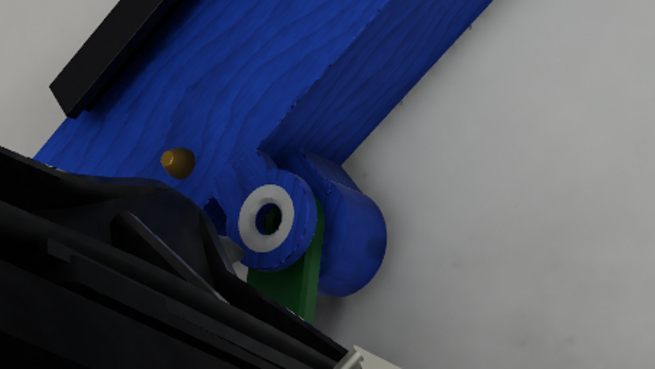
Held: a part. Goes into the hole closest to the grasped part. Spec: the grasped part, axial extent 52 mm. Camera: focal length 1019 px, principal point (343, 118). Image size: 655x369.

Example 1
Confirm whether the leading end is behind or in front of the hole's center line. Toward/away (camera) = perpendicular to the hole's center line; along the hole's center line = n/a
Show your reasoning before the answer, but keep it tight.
Leading end at (241, 254), hole at (265, 218)
Gap along the axis ≈ 2.8 mm
Pushed straight in, it lands at (248, 256)
Its miss has a component of 5.0 px away from the viewer
Scale that way ≈ 3.34 px/mm
Offset = 5.0 / 3.34 = 1.5 mm
Answer: Behind

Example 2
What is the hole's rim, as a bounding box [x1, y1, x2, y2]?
[250, 200, 280, 236]

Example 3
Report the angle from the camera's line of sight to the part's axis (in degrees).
37 degrees

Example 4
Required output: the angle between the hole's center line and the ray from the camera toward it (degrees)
39 degrees

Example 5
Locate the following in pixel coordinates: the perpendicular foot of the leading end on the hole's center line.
(258, 215)
